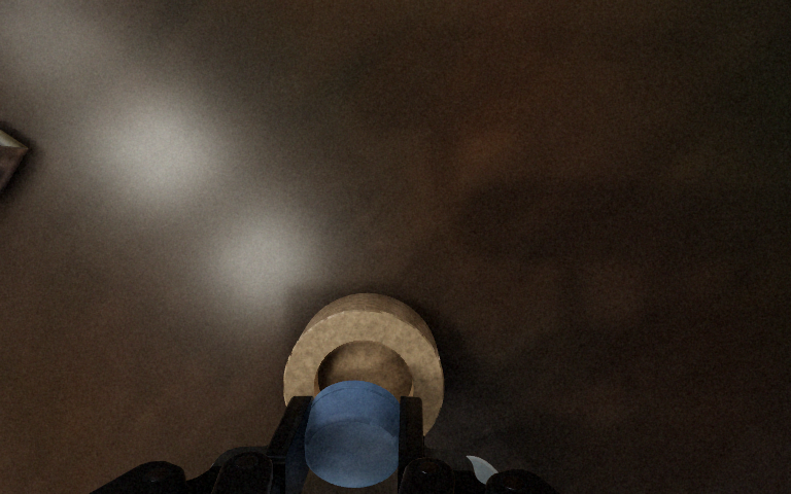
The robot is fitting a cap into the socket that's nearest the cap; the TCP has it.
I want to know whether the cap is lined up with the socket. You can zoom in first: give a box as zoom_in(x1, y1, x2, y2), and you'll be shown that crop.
zoom_in(270, 290, 460, 480)
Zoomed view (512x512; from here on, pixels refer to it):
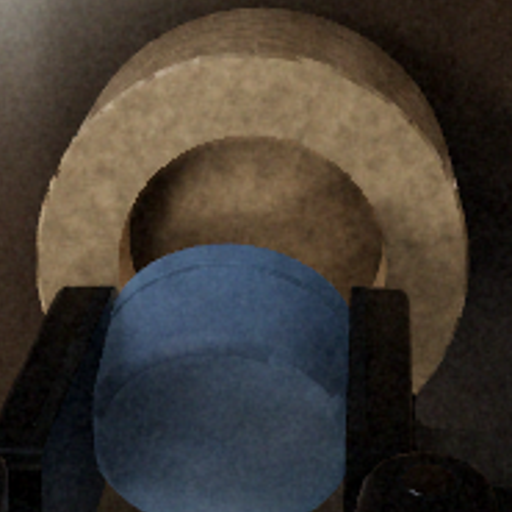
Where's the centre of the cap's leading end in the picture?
(232, 341)
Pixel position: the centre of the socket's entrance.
(252, 265)
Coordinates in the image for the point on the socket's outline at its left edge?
(119, 245)
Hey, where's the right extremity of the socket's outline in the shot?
(384, 284)
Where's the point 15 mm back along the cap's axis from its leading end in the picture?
(220, 440)
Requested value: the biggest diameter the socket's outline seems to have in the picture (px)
268 px
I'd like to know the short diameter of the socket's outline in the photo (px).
255 px
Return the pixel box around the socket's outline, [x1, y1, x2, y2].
[119, 135, 385, 391]
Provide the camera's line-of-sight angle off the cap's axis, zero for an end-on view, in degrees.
44 deg
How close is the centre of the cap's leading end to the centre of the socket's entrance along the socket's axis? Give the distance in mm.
18.0 mm
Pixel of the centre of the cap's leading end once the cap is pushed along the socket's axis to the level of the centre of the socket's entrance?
(243, 277)
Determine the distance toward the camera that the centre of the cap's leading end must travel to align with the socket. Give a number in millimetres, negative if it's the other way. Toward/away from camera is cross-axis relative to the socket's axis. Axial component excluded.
1.9
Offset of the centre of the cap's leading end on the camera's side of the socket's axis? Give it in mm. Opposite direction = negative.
-1.9
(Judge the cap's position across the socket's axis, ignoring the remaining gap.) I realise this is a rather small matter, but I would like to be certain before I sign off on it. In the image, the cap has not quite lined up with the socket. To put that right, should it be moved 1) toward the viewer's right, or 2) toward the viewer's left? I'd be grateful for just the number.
1
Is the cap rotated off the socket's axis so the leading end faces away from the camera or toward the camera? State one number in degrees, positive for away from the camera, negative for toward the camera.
-17
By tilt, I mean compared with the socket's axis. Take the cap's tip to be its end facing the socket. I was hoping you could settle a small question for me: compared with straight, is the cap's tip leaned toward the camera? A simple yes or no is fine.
Yes
